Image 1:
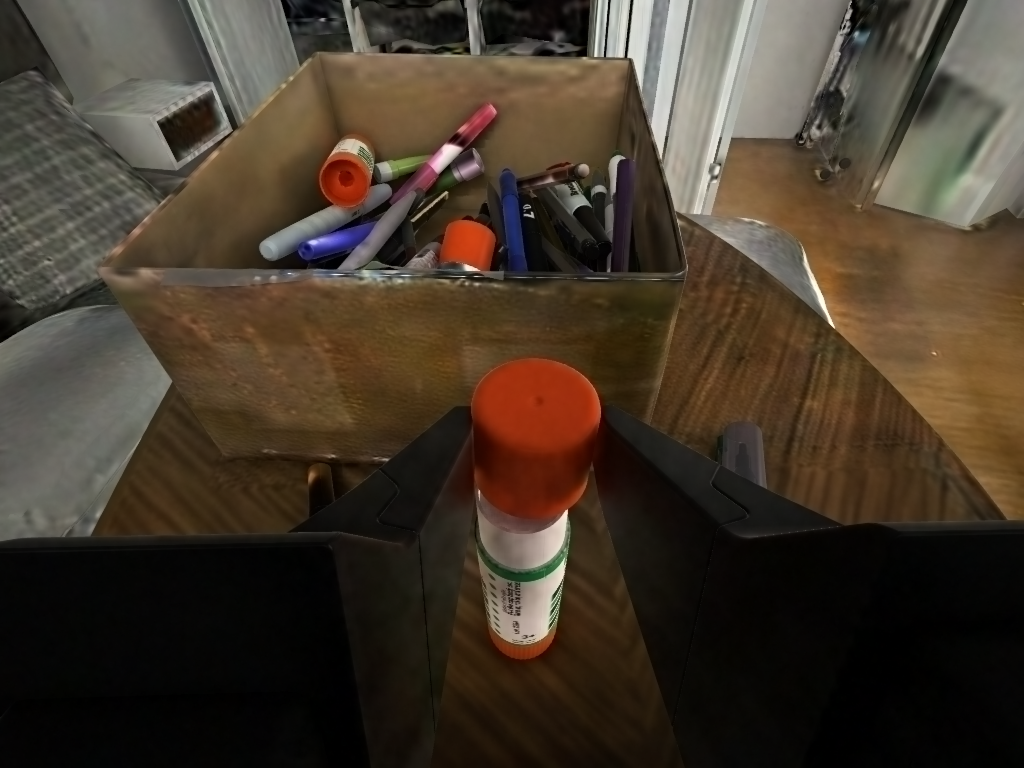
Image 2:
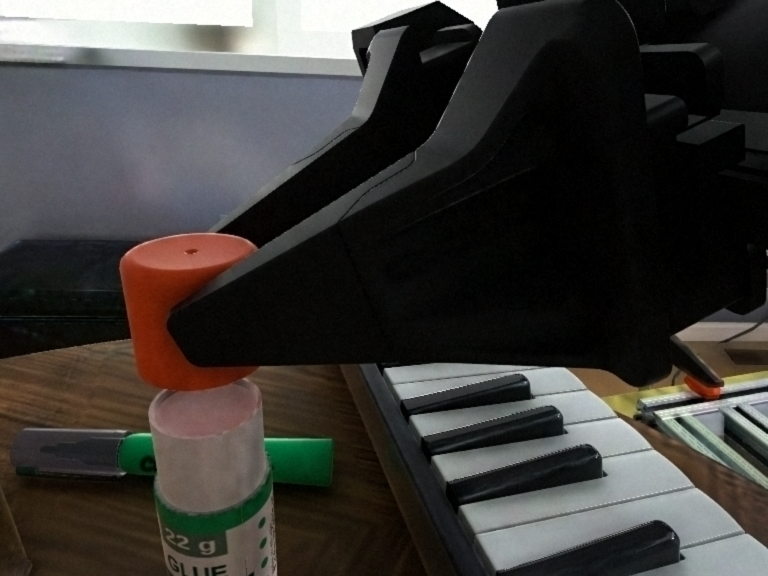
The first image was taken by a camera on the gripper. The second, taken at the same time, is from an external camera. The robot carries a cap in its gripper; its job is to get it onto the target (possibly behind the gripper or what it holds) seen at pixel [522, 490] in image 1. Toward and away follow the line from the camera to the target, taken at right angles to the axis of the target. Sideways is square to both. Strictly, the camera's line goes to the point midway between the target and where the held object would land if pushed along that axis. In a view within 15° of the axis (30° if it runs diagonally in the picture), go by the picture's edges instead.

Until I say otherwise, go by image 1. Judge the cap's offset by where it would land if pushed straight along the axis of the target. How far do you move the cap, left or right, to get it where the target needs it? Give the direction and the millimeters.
1.9 mm left
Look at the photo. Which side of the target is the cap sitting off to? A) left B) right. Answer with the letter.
B
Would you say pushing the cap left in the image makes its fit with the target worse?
No
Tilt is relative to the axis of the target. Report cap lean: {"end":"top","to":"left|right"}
{"end":"top","to":"right"}
